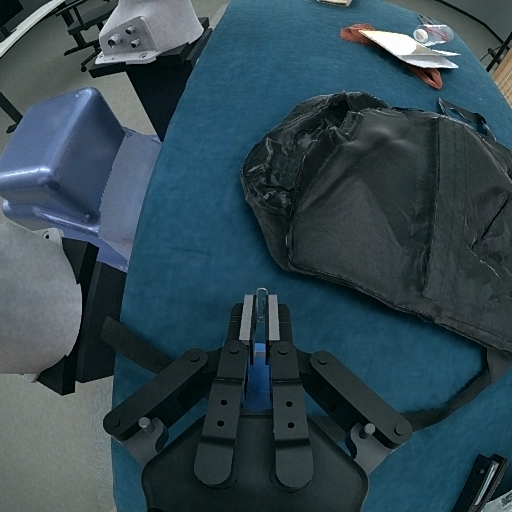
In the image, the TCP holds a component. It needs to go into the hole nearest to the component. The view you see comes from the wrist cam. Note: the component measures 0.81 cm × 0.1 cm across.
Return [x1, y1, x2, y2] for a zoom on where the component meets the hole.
[200, 260, 300, 360]
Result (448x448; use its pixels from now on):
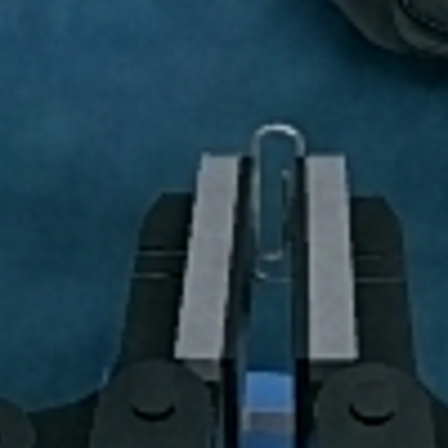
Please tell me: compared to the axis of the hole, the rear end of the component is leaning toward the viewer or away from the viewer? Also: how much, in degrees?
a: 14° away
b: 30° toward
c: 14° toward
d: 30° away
c
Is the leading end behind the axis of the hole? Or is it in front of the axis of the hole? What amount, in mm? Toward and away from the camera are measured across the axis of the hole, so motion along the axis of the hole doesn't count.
2 mm in front
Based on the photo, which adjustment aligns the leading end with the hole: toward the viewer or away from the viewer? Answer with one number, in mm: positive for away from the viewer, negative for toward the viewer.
2
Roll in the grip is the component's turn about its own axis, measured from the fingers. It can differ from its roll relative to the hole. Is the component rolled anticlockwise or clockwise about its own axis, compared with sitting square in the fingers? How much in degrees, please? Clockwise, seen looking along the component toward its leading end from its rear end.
Unclear from this view: somewhere between 16° clockwise and 18° anticlockwise. A closer look or another angle would help.
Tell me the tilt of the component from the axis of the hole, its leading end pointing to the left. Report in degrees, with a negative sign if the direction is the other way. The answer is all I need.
-1
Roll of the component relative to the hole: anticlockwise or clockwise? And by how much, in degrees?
Hard to tell from this view: probably between 18° clockwise and 16° anticlockwise. I'd look again from closer, or from another side.
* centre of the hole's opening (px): (282, 421)
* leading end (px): (273, 283)
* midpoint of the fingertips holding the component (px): (271, 240)
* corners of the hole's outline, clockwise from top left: (246, 410), (319, 414), (318, 432), (244, 429)
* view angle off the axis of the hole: 51°
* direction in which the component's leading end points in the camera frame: [0.01, 0.85, 0.52]
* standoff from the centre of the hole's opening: 28 mm
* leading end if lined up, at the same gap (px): (288, 277)
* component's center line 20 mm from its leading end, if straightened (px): (277, 162)
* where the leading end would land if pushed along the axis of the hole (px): (267, 428)
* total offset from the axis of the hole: 3 mm
